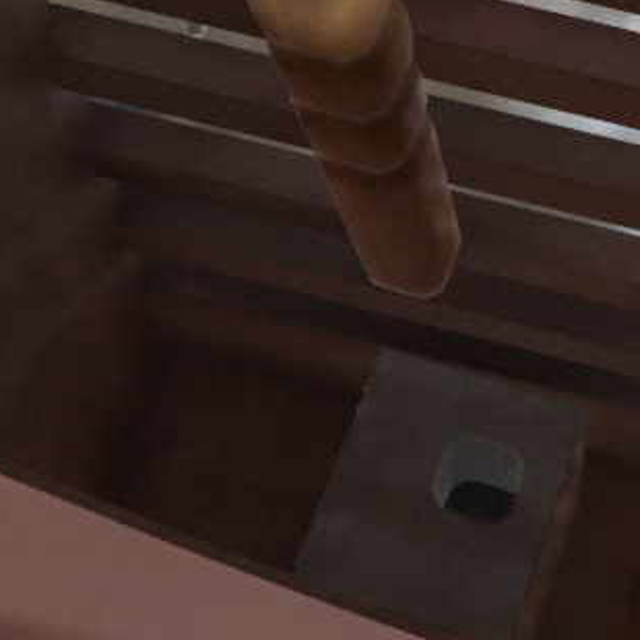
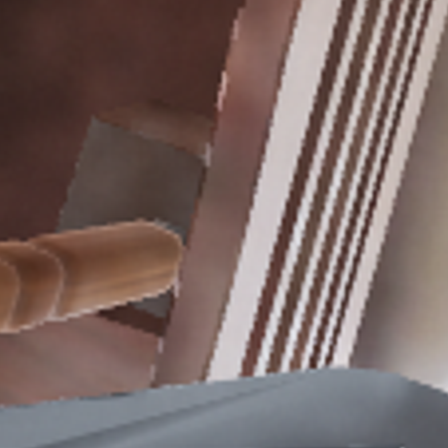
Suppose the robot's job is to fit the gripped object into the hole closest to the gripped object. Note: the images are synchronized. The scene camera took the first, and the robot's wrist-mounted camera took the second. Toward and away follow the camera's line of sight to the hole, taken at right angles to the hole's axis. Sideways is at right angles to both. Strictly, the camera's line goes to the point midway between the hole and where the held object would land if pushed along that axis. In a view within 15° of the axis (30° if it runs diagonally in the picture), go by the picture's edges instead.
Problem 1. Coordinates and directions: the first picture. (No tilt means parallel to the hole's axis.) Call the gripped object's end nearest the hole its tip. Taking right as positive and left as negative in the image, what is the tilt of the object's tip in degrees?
4°
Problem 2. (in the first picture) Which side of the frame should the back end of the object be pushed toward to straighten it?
Right
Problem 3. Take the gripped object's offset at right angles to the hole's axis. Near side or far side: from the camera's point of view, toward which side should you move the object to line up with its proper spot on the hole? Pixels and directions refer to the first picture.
Near side
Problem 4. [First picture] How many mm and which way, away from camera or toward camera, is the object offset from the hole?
7.7 mm away from the camera.
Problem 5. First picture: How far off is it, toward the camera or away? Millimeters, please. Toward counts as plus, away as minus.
-7.7 mm
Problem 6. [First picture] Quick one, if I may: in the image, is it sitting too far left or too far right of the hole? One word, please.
left
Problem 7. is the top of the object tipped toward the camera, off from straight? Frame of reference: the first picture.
yes
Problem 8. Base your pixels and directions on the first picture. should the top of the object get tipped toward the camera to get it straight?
no
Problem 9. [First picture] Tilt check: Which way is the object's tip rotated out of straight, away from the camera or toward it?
The tip is rotated 8° away from the camera.
